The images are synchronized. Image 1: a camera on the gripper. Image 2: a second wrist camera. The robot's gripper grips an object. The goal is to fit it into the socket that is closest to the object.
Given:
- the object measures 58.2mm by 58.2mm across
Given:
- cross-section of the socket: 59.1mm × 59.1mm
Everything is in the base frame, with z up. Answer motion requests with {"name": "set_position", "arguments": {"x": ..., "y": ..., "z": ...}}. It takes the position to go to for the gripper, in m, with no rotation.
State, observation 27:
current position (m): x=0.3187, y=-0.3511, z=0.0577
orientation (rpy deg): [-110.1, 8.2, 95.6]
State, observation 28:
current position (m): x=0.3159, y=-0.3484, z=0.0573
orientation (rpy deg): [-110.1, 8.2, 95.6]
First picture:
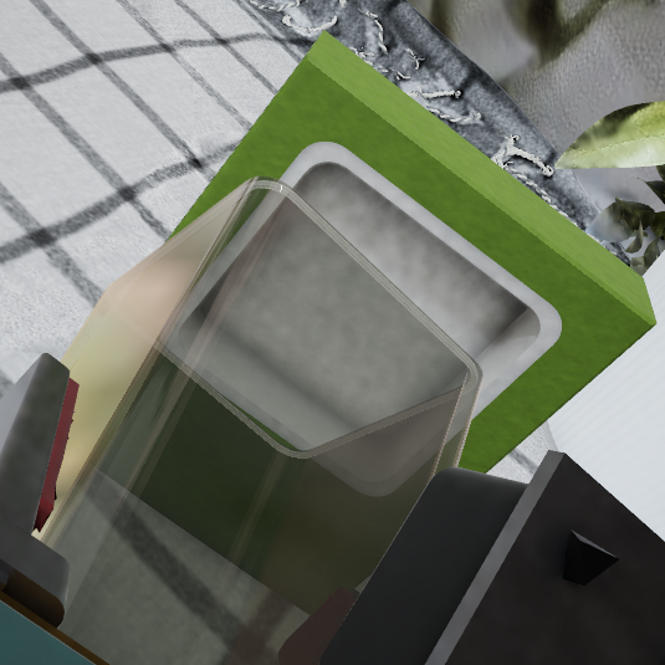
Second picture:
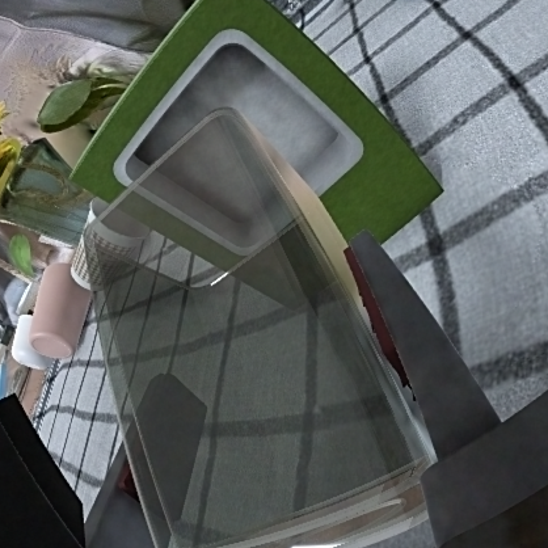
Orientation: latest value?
[-110.1, 8.2, 95.6]
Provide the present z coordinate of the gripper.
0.0573 m
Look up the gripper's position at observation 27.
x=0.3187, y=-0.3511, z=0.0577
